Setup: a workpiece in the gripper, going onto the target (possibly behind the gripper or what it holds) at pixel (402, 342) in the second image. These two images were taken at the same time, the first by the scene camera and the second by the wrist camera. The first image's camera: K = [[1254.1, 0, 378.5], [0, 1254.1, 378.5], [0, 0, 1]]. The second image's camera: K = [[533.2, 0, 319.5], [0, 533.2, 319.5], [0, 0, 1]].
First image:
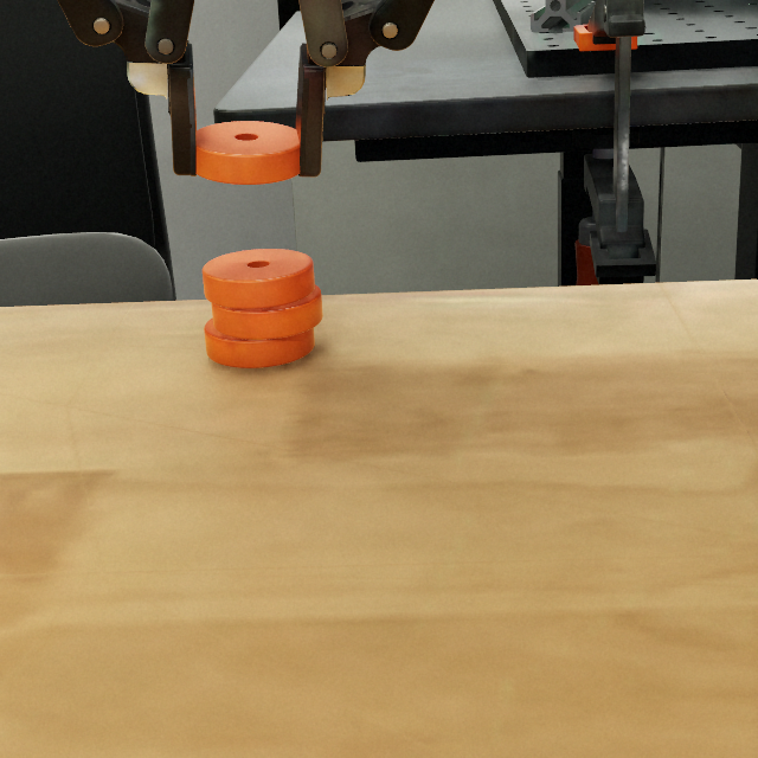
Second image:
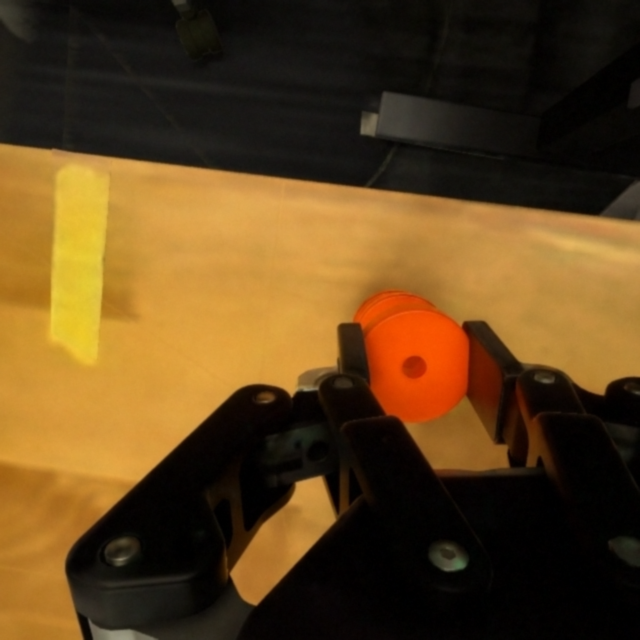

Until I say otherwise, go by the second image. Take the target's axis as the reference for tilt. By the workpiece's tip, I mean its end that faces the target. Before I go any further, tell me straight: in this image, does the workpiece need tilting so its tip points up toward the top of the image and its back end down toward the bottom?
No

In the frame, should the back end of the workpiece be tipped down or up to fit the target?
up

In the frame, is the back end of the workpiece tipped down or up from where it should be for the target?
down

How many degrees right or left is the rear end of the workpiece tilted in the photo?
3.8° right.

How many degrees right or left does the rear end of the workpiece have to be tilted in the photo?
3.8° left.
